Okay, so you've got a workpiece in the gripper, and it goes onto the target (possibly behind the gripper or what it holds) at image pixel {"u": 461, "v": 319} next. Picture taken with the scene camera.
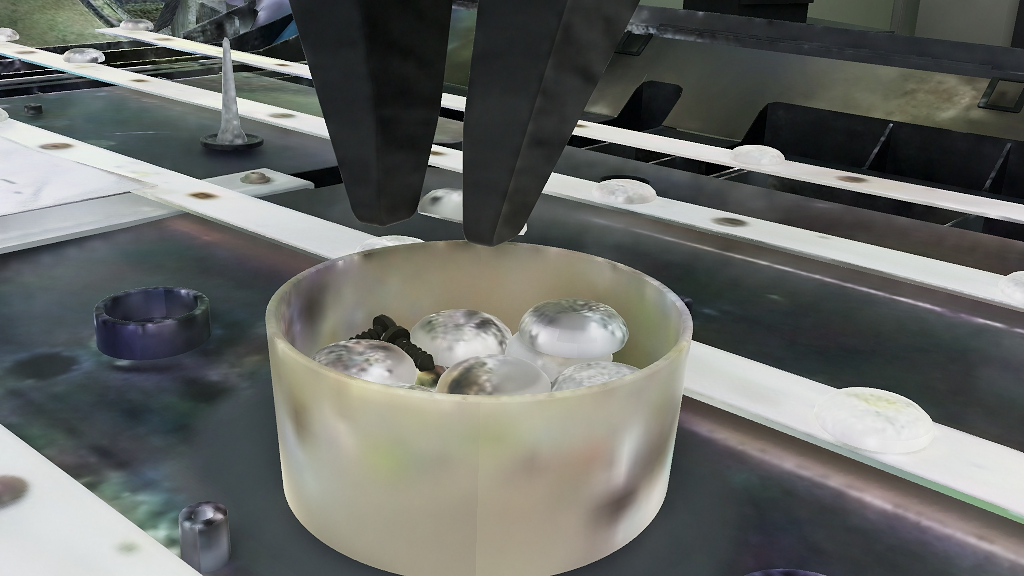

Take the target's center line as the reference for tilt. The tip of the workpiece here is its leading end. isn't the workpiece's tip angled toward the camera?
yes

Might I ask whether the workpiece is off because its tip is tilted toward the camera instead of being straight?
Yes

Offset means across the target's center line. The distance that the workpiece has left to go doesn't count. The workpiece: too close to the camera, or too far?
Too close

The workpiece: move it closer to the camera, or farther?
Farther

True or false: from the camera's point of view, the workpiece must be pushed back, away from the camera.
True

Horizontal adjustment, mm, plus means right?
-1.1 mm

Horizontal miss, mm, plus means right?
1.1 mm

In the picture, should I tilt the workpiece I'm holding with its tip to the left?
No

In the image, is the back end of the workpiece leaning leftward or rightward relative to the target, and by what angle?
Rightward, 11°
